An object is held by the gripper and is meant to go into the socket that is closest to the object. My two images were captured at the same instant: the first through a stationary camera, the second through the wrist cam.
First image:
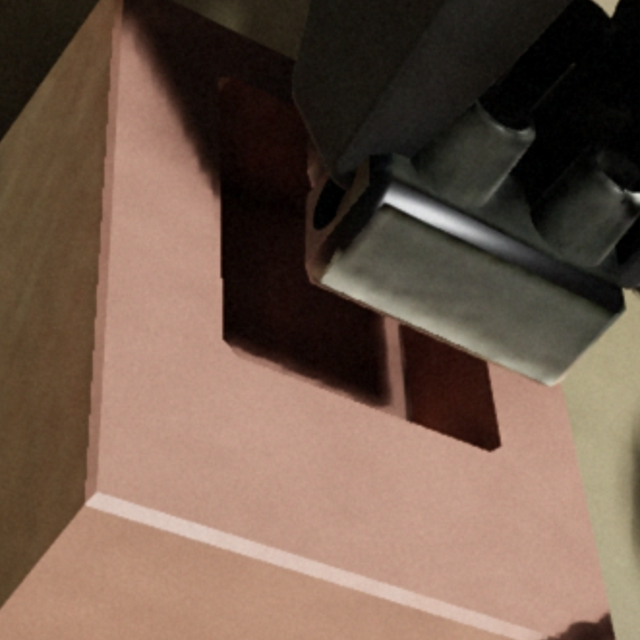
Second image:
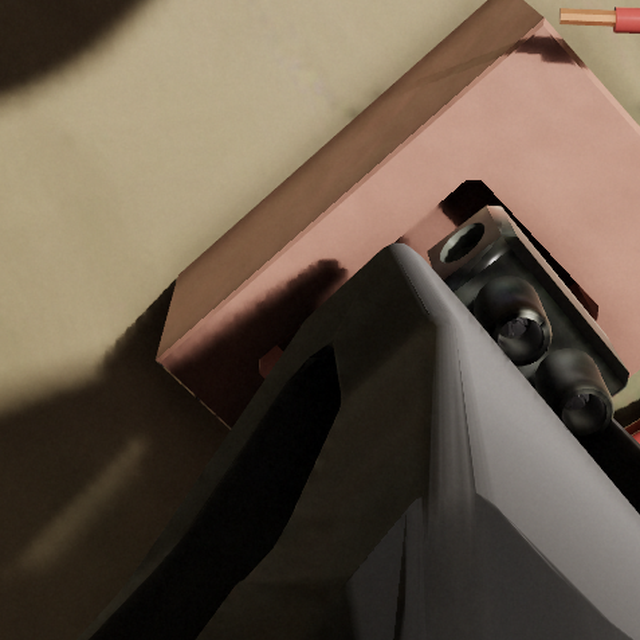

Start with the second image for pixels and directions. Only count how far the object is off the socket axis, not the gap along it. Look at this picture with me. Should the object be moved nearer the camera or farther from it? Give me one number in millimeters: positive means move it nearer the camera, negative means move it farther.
-1.8 mm
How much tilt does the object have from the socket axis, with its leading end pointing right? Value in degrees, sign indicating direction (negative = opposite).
-1
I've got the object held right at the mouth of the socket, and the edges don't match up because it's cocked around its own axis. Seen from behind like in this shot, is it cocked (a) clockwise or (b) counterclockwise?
a
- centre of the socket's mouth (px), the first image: (355, 255)
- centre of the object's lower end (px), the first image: (422, 210)
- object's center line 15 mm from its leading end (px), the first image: (537, 71)
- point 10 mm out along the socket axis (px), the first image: (428, 167)
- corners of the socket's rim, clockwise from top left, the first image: (217, 69), (456, 182), (504, 457), (222, 351)
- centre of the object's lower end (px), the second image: (435, 356)
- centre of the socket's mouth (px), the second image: (429, 339)
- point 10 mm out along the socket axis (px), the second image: (441, 386)
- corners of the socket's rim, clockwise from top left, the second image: (251, 366), (474, 172), (605, 313), (388, 495)
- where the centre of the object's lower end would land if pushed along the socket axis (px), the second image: (427, 325)
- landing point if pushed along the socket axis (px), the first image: (372, 270)
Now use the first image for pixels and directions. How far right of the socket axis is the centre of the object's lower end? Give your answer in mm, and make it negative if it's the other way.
+1.7
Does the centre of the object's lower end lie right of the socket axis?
yes
